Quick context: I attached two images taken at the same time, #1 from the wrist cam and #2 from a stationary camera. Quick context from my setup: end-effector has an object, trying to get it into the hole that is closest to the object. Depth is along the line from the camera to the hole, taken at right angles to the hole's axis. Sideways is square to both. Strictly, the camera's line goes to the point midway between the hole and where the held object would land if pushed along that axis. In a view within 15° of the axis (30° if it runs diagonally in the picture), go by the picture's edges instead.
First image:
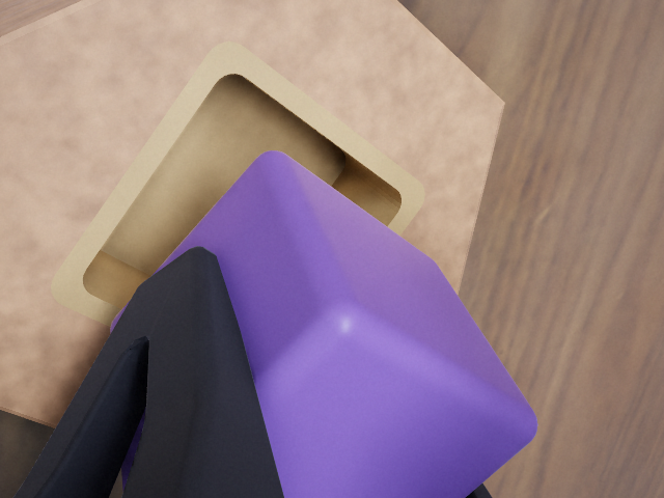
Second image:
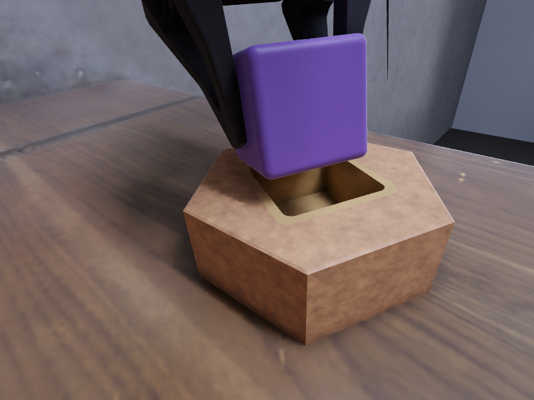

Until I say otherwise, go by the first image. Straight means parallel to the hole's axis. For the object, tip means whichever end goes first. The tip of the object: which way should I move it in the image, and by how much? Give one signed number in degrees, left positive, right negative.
11°
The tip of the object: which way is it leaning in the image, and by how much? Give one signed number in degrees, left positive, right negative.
-11°
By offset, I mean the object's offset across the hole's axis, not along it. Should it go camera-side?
Yes.
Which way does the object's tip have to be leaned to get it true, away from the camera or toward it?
Away
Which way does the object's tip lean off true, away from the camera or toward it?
Toward
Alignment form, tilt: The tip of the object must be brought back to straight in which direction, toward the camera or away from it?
The tip must be brought back 4° away from the camera.
